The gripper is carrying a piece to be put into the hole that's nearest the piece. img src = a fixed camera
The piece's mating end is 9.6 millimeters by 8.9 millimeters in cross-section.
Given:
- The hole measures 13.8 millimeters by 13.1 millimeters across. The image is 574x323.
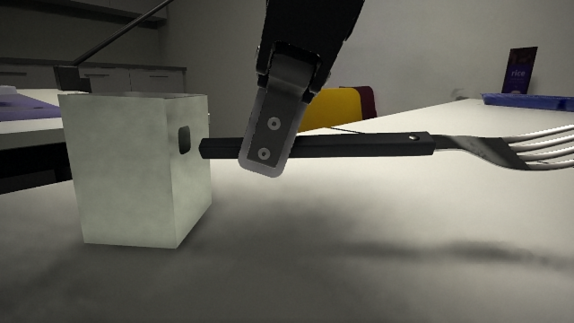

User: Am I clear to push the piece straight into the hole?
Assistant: Not yet. Tilt the piece's rear end 4.0° down in the image, pivoting on its leading end. Twist it 28.8° clockwise, as seen from its rear end. Move the piece 3.9 mm up in the image and 5.6 mm closer to the camera. Then guide it straight in.
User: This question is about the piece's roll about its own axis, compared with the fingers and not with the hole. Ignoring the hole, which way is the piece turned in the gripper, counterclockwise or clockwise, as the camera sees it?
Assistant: It's turned counterclockwise in the gripper.
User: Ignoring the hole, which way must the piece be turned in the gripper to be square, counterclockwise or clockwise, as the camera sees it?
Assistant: It must be turned clockwise in the gripper.
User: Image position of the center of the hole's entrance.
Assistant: (184, 140)
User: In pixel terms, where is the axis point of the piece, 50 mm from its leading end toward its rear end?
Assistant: (301, 146)
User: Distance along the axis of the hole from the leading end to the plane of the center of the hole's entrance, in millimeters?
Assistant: 6.4 mm
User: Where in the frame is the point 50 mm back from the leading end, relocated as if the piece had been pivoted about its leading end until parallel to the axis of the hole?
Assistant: (301, 153)
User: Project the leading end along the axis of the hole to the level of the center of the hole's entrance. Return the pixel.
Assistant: (189, 148)
